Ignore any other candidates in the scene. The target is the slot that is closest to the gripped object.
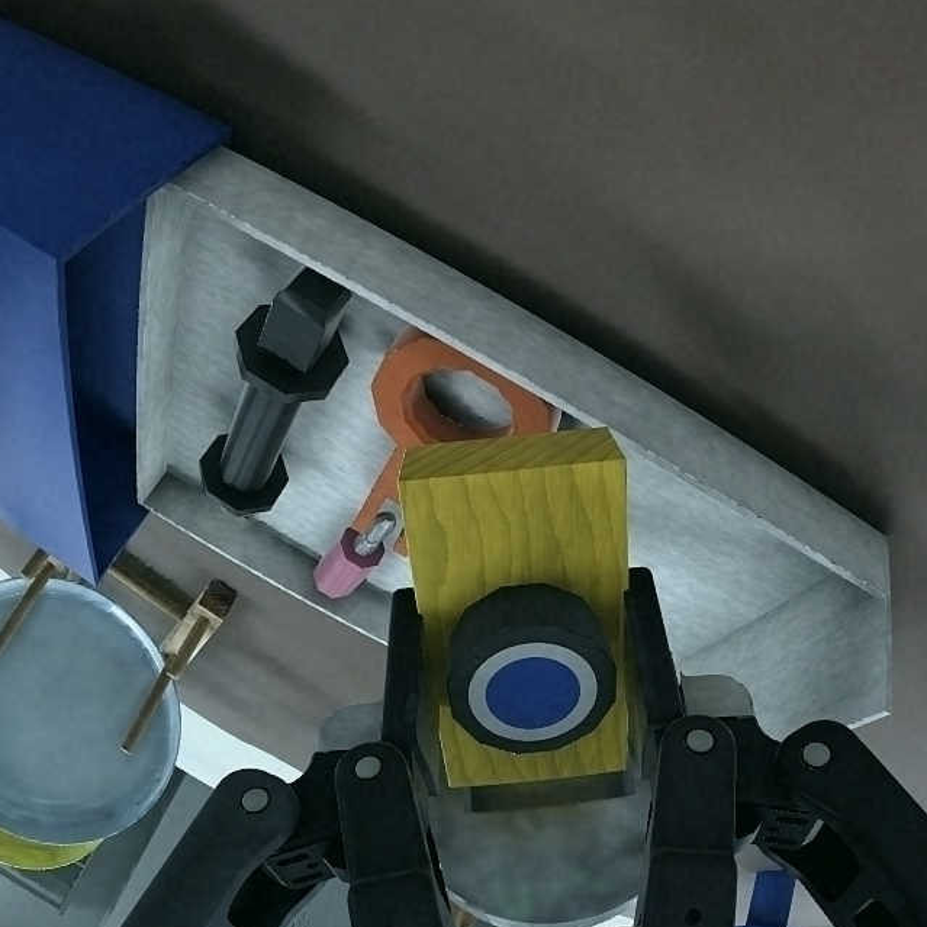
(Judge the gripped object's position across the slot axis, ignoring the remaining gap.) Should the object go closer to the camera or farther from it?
Closer
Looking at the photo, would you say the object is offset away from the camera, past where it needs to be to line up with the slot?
Yes
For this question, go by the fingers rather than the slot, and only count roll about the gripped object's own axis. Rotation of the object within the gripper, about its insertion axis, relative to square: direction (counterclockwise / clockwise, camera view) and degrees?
counterclockwise, 2°
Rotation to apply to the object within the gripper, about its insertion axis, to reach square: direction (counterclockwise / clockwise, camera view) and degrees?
clockwise, 2°
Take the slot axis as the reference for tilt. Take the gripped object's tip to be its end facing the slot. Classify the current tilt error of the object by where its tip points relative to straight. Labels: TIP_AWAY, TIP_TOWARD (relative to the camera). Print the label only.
TIP_TOWARD
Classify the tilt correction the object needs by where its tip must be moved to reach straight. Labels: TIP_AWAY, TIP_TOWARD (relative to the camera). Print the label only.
TIP_AWAY
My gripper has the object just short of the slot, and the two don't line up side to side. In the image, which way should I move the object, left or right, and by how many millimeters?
Right, 2.4 mm
